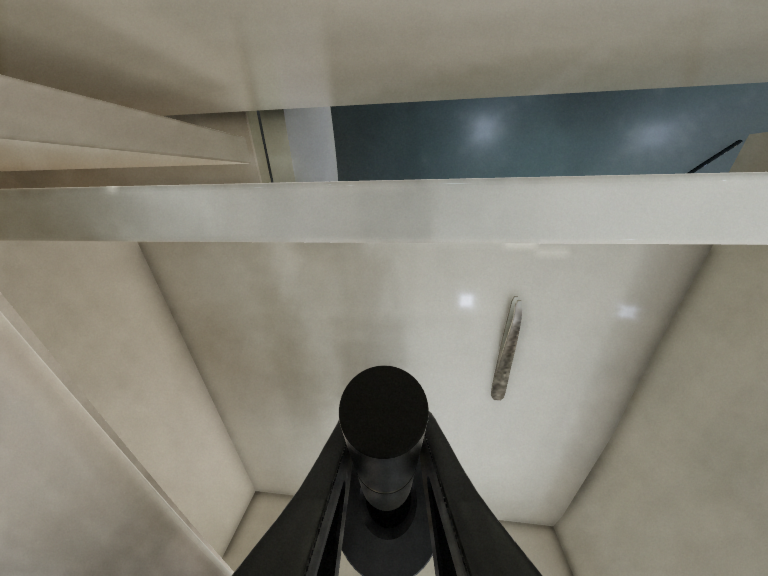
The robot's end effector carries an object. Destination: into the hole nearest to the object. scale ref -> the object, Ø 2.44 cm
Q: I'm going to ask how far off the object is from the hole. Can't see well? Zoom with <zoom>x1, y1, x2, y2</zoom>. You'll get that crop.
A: <zoom>270, 366, 480, 576</zoom>
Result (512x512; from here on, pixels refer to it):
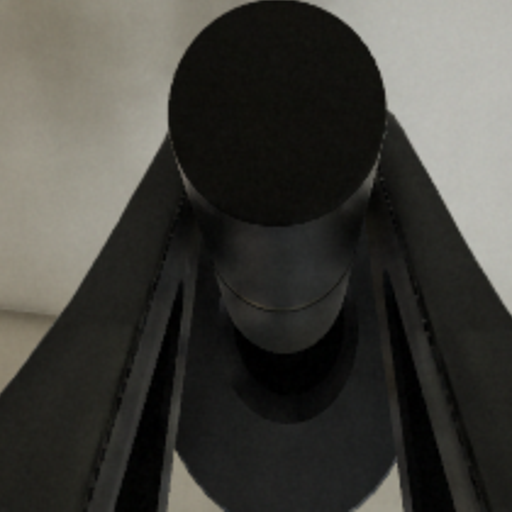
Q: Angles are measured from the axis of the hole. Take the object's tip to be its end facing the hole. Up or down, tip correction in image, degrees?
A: Up 10°
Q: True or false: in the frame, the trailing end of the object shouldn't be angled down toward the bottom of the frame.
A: False
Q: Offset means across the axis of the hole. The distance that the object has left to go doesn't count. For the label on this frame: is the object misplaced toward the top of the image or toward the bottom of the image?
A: Top
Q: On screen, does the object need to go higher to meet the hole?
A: No
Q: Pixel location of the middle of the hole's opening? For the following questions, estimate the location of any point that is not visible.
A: [287, 320]
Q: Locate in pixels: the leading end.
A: [283, 267]
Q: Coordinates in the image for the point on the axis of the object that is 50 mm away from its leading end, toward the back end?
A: [280, 173]
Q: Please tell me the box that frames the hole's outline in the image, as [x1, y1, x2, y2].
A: [217, 233, 358, 423]
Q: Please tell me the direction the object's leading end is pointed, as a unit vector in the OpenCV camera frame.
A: [0.02, 0.77, 0.63]
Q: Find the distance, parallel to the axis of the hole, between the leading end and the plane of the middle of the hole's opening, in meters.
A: Hard to tell from nearly end-on: probably 0.003 to 0.018 m. A side view would help.
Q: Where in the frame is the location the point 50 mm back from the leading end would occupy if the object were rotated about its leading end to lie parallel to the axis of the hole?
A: [278, 251]
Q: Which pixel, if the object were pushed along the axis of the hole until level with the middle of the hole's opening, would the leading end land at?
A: [283, 268]
